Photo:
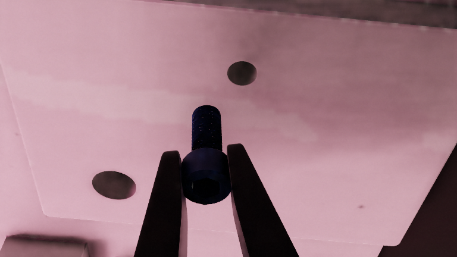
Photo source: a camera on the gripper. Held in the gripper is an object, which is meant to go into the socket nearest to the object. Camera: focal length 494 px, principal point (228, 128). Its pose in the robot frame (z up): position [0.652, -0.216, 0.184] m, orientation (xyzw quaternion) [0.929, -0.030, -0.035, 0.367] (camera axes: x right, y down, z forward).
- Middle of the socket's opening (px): (242, 73)
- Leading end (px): (206, 114)
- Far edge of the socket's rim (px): (241, 85)
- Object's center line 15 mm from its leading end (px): (206, 150)
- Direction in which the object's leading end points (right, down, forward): [-0.04, -0.65, 0.76]
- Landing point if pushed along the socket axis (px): (210, 83)
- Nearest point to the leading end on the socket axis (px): (241, 105)
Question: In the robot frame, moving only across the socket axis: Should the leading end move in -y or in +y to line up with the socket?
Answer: +y
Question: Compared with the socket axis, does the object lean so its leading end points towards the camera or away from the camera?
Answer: Away
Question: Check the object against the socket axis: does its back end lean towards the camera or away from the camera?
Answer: Towards
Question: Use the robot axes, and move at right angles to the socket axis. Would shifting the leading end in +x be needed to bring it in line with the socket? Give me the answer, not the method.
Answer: Yes
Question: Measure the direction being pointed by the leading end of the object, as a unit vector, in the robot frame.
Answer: [-0.08, -0.04, -1.00]
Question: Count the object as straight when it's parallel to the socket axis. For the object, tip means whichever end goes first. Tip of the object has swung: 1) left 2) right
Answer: 1
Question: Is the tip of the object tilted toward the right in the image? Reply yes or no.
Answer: no
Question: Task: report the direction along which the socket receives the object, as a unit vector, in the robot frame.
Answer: [0.00, 0.00, -1.00]
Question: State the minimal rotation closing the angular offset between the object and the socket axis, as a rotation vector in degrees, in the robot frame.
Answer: [2, -5, 0]
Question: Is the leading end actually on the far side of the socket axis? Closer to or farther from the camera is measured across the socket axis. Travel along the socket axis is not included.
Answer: Yes
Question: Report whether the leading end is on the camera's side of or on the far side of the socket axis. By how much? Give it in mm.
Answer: 4.6 mm to the far side
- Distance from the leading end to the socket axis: 10.7 mm
